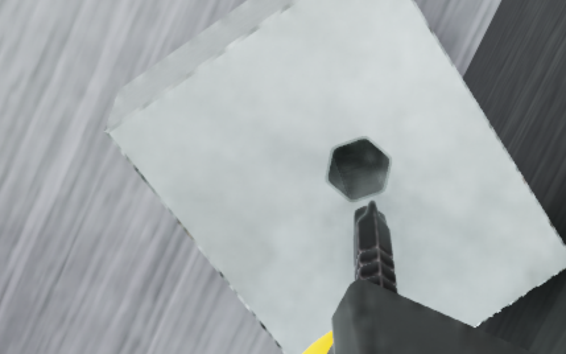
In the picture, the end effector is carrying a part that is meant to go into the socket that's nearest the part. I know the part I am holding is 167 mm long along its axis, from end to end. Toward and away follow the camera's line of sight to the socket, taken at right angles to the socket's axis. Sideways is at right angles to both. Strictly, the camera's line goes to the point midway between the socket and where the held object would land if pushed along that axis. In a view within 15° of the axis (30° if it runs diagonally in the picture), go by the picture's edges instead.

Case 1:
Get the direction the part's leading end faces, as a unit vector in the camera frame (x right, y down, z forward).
[-0.07, -0.41, 0.91]
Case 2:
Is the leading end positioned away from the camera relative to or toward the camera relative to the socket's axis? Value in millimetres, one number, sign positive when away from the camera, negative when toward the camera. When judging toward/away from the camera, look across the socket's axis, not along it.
+2.4
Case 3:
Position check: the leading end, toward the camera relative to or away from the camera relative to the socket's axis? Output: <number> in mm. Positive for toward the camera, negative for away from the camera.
-2.4
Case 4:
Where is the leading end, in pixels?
(369, 206)
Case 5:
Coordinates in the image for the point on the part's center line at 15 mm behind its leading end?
(371, 238)
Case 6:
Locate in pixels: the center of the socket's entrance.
(358, 169)
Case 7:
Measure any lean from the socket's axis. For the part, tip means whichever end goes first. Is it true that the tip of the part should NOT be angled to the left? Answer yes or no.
no
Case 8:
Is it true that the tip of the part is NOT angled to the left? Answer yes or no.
yes
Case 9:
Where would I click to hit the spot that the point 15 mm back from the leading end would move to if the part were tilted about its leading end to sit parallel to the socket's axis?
(381, 236)
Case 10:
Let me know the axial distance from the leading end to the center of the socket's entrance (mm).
13.3 mm
